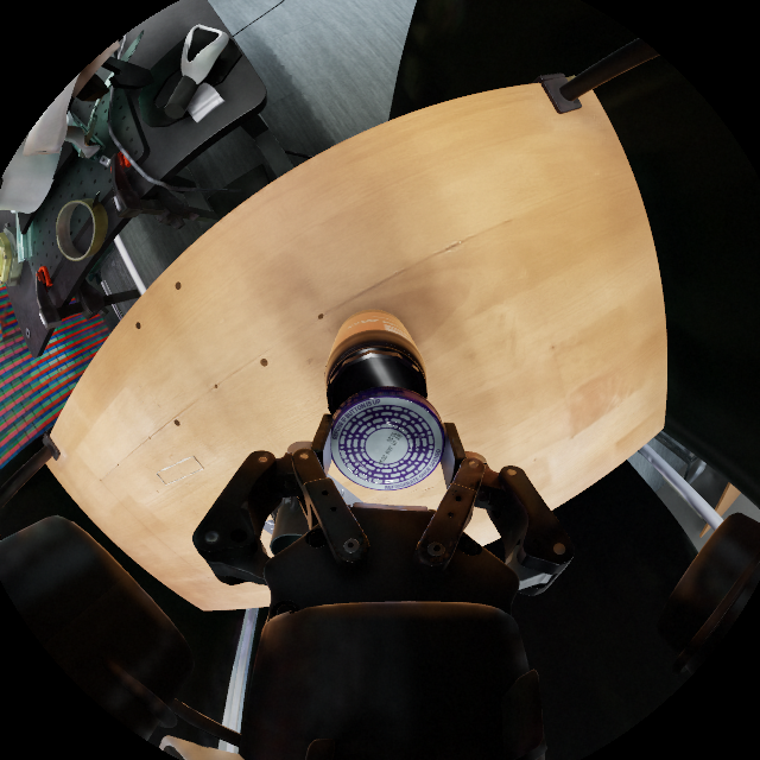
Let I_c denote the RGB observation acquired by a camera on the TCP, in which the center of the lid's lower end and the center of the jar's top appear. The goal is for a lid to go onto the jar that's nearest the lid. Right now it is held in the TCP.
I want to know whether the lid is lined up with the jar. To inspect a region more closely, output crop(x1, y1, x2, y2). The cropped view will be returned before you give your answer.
crop(260, 310, 510, 560)
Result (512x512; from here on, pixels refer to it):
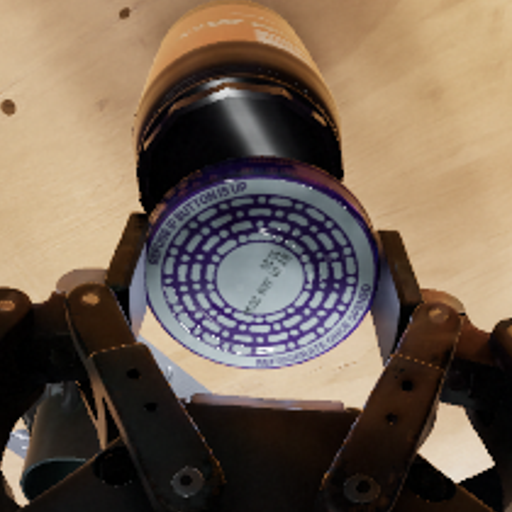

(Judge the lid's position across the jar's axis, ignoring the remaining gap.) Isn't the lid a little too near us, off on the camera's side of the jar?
No

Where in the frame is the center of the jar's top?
[241, 187]

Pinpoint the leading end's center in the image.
[259, 263]

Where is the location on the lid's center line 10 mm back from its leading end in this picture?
[260, 283]

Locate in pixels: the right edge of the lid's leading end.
[377, 252]

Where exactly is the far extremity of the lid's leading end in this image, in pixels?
[269, 352]

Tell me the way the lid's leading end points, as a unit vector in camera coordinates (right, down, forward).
[0.01, -0.36, 0.93]

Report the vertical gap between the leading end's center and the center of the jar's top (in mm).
12.3 mm

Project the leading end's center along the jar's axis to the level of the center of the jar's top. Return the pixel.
[257, 241]

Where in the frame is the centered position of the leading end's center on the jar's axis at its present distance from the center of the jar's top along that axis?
[243, 207]

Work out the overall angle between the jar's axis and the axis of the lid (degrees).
4 deg
